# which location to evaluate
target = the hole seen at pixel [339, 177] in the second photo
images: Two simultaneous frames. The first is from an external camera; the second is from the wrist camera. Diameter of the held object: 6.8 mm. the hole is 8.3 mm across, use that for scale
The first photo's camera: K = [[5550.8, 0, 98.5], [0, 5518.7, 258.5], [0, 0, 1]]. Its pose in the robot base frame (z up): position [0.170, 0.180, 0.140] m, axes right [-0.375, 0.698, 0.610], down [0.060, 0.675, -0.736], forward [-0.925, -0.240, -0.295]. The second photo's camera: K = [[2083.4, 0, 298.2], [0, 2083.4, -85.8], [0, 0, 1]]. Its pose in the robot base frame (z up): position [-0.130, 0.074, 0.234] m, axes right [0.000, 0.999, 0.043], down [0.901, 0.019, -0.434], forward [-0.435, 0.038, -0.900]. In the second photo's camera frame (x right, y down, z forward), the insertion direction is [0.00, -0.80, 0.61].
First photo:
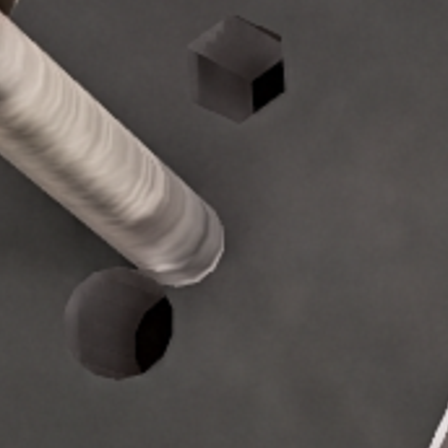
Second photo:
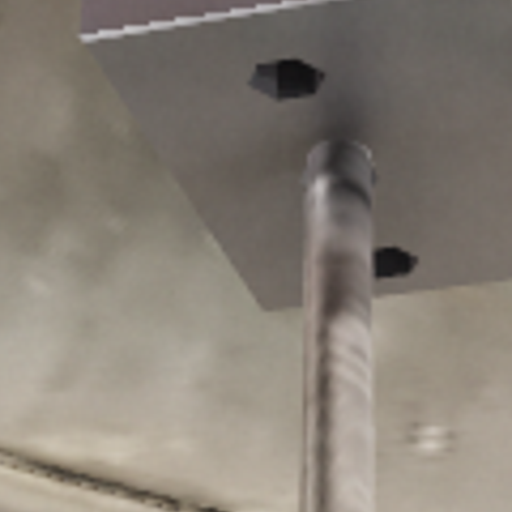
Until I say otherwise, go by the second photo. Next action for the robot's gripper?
Swing the held object's back end 5 deg further from the camera, pivoting on its leading end. Shift the held object 8 mm further from the camera. Then guide it straight in.
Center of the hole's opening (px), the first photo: (118, 323)
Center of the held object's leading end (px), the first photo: (178, 240)
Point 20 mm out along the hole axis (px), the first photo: (46, 299)
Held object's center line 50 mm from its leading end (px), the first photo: (21, 103)
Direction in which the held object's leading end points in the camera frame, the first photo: [0.21, 0.17, 0.96]
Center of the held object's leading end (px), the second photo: (339, 158)
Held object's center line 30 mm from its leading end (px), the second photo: (337, 416)
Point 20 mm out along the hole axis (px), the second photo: (341, 347)
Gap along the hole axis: 2 mm
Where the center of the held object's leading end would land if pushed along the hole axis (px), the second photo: (339, 141)
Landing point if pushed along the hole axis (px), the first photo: (184, 243)
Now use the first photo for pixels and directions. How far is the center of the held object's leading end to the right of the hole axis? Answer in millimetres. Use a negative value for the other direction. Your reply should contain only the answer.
5
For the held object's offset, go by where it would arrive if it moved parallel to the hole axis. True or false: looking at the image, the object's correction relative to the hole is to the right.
False
